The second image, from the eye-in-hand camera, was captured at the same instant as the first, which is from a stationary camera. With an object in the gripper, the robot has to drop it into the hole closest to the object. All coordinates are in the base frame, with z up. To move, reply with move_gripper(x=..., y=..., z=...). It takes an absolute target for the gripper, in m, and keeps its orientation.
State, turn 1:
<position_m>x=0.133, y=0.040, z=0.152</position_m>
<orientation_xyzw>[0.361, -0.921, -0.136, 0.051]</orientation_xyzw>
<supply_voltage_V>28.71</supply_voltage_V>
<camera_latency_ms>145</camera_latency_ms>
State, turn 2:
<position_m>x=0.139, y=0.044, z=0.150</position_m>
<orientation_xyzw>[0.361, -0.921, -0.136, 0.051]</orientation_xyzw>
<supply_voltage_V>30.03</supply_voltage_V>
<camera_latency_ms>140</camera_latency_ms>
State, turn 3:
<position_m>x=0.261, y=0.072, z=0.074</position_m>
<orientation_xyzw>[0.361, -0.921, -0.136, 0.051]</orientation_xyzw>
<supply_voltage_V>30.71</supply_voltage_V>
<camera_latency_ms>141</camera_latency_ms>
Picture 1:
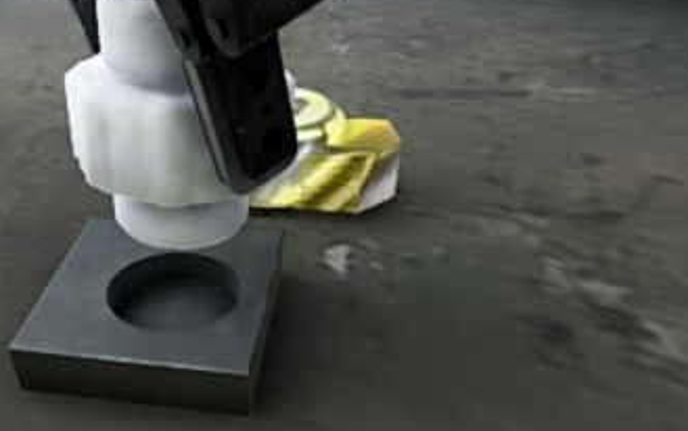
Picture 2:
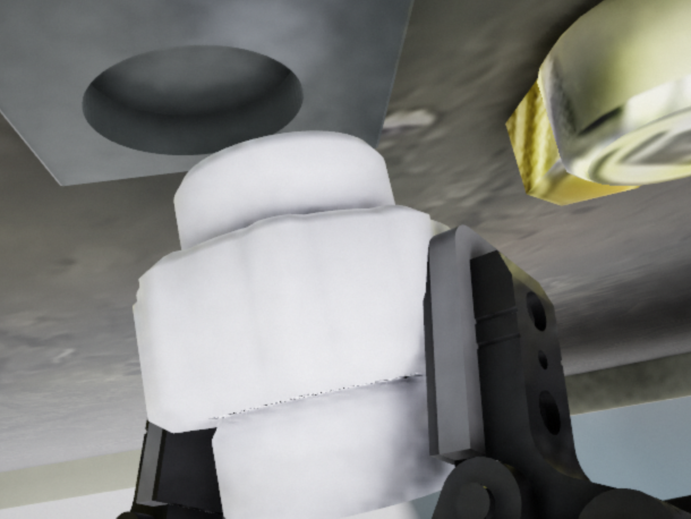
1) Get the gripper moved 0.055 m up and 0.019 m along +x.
move_gripper(x=0.280, y=0.072, z=0.129)
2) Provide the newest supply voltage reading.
30.71 V
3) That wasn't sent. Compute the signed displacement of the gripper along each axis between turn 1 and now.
x=0.128, y=0.032, z=-0.078
